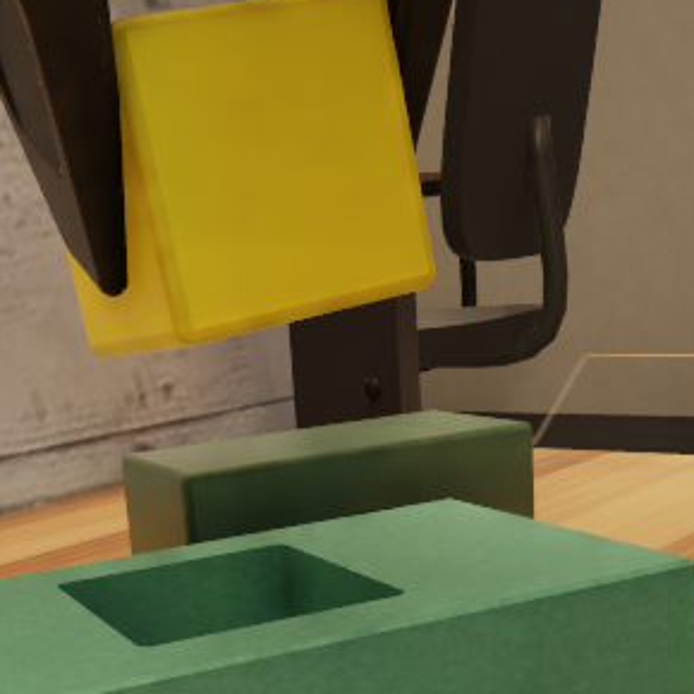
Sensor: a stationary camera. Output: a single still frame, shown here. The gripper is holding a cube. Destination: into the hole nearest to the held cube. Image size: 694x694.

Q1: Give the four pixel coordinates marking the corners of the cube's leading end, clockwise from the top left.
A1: [90, 361], [310, 308], [443, 284], [183, 349]
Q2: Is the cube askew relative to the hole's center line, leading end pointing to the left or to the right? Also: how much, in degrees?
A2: Right, 7.6°
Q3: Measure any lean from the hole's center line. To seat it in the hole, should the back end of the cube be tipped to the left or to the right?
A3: right
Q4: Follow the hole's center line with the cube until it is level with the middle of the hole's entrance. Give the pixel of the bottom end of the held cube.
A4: [276, 589]
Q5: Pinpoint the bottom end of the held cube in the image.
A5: [255, 325]
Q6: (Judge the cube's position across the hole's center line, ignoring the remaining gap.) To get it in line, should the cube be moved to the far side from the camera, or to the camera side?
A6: To the far side from the camera, 2.7 mm.
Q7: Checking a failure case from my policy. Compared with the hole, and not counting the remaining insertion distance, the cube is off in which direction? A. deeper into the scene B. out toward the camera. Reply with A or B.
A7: B
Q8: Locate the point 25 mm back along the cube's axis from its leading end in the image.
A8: [202, 81]
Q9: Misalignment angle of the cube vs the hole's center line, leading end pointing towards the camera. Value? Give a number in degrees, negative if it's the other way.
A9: 1.5
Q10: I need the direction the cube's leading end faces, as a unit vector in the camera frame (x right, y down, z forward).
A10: [0.22, 0.95, 0.23]
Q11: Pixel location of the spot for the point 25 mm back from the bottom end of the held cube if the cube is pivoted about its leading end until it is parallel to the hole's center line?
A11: [235, 75]
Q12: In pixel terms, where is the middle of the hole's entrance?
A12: [221, 588]
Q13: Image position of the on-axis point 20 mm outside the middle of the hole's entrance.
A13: [205, 414]
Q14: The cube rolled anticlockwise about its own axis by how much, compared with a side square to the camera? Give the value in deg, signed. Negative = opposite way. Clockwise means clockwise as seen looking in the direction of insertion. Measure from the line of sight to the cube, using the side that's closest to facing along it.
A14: 24.1
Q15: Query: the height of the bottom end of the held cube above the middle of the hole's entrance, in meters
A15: 0.0293 m
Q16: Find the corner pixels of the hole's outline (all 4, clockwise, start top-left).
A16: [54, 584], [282, 543], [409, 593], [140, 648]
